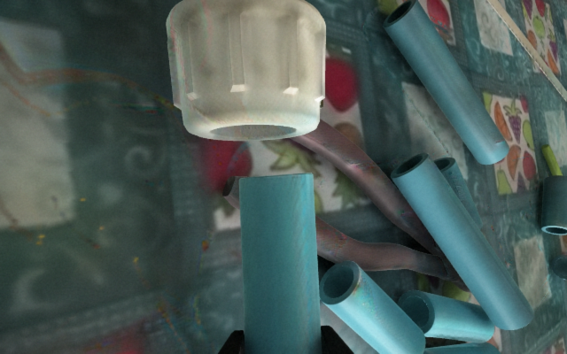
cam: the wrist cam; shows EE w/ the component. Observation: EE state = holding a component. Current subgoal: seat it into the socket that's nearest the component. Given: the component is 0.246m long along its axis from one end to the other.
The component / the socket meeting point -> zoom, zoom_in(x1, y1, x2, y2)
zoom_in(110, 54, 410, 354)
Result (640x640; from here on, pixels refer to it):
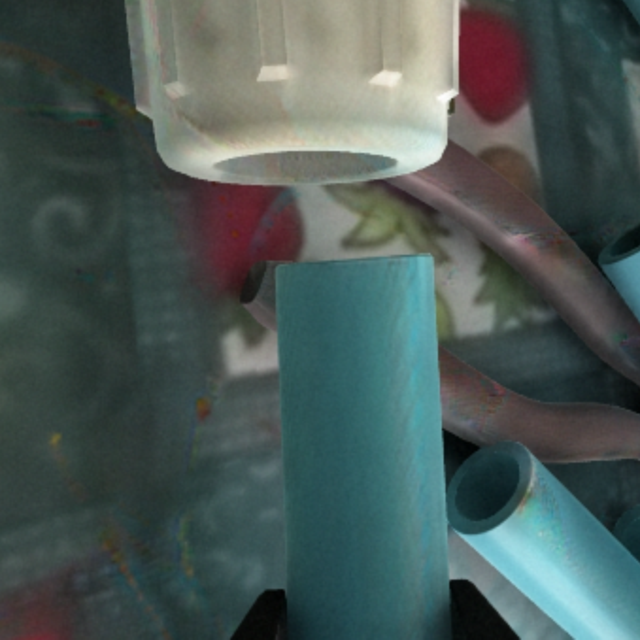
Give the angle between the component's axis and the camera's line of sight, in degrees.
86°
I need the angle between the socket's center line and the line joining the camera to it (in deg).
81°
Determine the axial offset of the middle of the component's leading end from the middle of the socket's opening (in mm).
11 mm
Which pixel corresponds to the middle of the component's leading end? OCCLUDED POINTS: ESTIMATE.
x=353, y=255
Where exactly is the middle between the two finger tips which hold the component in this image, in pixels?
x=367, y=621
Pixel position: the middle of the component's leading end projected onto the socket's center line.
x=309, y=255
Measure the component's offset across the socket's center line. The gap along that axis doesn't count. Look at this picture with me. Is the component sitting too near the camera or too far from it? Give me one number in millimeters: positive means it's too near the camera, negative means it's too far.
-7 mm
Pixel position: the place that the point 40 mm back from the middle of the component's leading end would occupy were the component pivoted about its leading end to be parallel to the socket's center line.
x=366, y=561
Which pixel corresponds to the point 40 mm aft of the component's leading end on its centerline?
x=366, y=562
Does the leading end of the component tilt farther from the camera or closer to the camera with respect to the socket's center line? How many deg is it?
farther, 1°
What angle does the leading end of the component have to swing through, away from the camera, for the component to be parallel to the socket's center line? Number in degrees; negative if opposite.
-1
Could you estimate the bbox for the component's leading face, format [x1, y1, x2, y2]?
[275, 249, 432, 261]
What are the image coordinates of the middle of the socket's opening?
x=306, y=167
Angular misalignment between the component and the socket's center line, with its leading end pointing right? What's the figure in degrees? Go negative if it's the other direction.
0
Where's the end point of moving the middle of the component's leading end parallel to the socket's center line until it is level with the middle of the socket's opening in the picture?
x=350, y=174
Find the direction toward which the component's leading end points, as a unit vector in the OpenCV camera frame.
[-0.04, -1.00, 0.05]
